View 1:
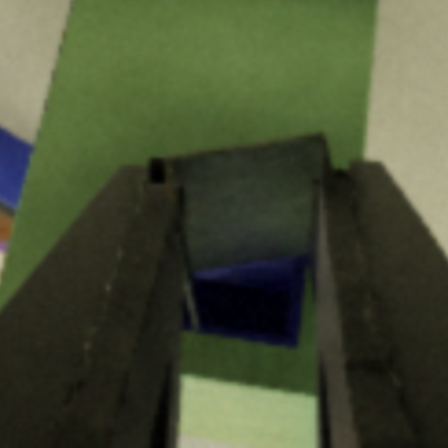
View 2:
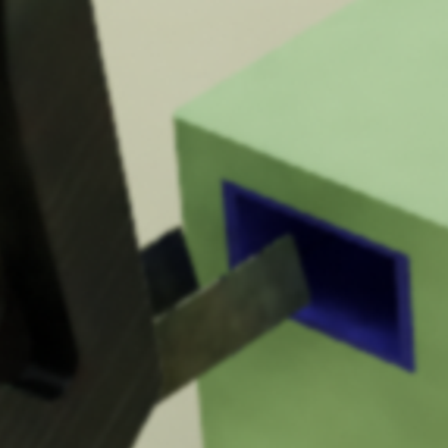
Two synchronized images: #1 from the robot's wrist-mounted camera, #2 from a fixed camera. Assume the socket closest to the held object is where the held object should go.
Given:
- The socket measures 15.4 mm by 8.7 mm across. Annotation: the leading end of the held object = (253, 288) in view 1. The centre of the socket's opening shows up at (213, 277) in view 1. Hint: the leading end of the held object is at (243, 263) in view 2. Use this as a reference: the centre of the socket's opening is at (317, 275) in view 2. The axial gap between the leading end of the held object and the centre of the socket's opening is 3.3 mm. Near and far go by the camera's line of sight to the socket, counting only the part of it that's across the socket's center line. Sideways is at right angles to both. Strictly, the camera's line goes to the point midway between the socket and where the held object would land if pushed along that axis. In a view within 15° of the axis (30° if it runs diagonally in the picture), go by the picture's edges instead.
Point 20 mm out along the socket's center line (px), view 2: (129, 400)
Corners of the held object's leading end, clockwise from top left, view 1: (187, 268), (310, 248), (321, 308), (193, 329)
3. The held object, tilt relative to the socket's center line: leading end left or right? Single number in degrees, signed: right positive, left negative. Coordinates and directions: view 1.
0
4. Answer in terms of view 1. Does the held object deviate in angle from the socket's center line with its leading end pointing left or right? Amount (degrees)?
0 deg
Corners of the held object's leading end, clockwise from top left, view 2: (176, 225), (291, 234), (312, 303), (196, 292)
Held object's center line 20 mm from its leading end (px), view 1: (251, 232)
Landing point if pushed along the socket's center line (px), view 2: (273, 244)
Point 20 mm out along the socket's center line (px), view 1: (206, 220)
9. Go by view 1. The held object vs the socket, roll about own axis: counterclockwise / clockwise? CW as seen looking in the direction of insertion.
Counterclockwise
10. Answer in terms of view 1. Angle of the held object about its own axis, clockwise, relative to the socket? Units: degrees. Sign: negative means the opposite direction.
-17
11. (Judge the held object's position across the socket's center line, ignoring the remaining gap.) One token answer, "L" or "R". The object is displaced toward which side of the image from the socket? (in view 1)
R
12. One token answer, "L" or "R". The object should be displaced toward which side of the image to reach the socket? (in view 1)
L
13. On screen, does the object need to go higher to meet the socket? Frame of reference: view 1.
Yes
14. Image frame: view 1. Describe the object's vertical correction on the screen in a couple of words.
Move it up
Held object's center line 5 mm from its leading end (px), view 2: (197, 293)
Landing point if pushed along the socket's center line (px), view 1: (253, 296)
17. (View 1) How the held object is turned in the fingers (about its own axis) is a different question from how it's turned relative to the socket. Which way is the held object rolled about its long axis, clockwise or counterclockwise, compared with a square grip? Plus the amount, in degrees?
10 deg counterclockwise
